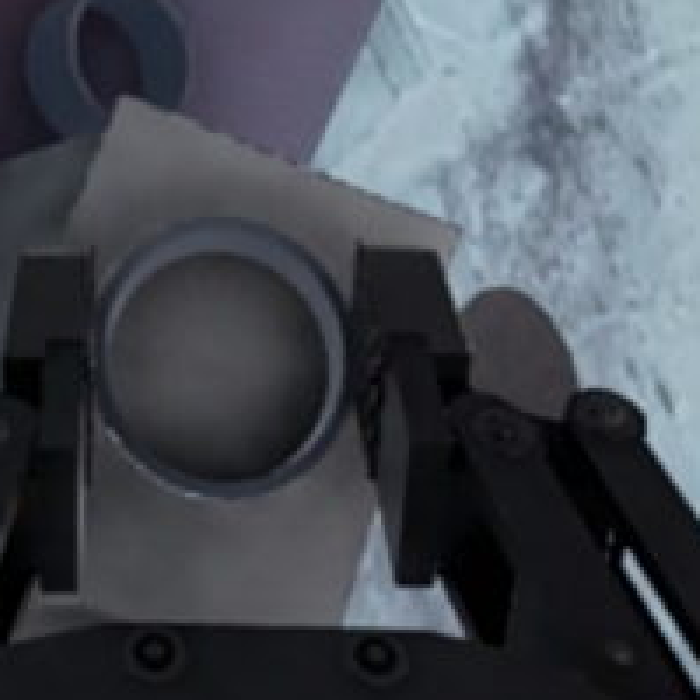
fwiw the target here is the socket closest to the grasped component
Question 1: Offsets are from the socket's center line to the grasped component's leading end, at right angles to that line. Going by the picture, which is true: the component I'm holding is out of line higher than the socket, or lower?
lower
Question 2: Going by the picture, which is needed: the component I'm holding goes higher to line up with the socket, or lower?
higher
